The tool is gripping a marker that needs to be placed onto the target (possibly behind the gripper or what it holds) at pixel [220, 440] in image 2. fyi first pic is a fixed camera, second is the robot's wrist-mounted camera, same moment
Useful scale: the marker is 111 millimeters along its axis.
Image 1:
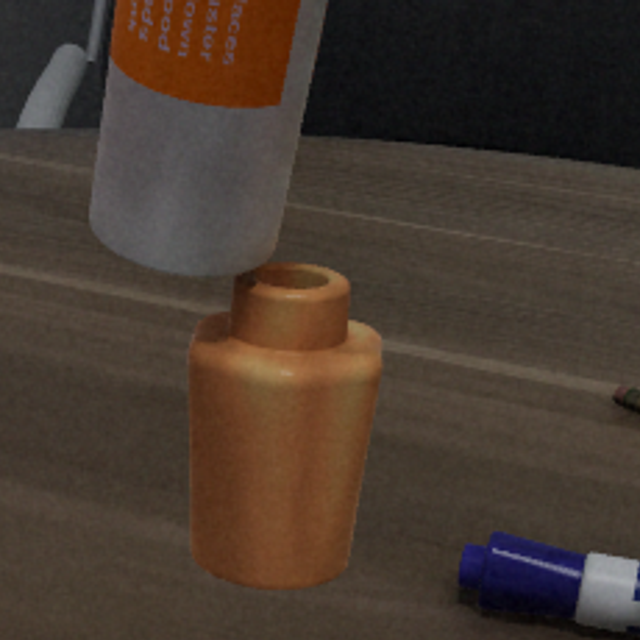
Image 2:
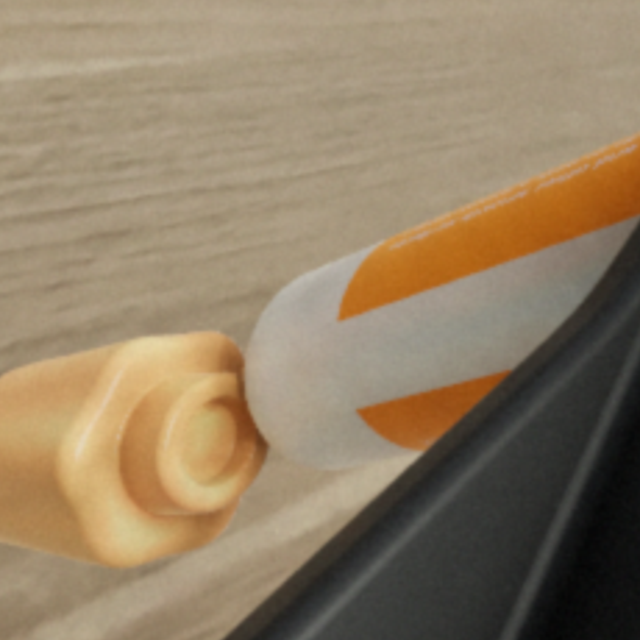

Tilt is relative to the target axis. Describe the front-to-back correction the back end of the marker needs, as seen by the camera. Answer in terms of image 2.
Leaning away from the camera
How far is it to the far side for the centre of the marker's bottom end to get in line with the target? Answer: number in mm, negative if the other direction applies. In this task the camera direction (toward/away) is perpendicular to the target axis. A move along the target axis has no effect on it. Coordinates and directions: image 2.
-8.8
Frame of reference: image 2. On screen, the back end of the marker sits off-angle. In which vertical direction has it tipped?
Up
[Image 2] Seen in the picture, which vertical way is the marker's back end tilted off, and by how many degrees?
Up, 5°
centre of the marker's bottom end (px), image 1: (182, 230)
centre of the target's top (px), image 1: (292, 276)
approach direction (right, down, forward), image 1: [-0.04, 0.91, 0.42]
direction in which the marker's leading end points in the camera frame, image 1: [-0.14, 0.79, 0.60]
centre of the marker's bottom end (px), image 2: (337, 364)
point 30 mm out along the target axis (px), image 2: (481, 429)
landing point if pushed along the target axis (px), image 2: (312, 366)
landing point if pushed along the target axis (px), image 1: (180, 266)
